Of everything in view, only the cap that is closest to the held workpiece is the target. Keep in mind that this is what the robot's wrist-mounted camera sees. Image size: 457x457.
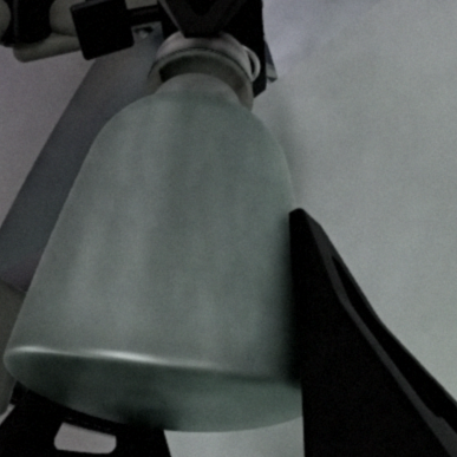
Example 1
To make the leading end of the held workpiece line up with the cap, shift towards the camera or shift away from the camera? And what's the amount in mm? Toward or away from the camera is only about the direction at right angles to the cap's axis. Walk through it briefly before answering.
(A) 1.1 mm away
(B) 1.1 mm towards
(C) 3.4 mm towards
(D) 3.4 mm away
Leading end at (195, 114), cap at (198, 99)
Gap along the axis ≈ 7.3 mm
Pushed straight in, it lands at (196, 105)
Its miss has a component of 6.0 px away from the camera
Scale that way ≈ 1.76 px/mm
Offset = 6.0 / 1.76 = 3.4 mm
Answer: C

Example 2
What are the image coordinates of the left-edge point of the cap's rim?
(148, 92)

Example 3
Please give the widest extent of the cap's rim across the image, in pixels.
100 px

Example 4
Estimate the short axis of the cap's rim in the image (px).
83 px

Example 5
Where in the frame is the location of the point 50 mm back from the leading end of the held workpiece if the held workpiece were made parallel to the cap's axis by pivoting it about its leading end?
(184, 197)
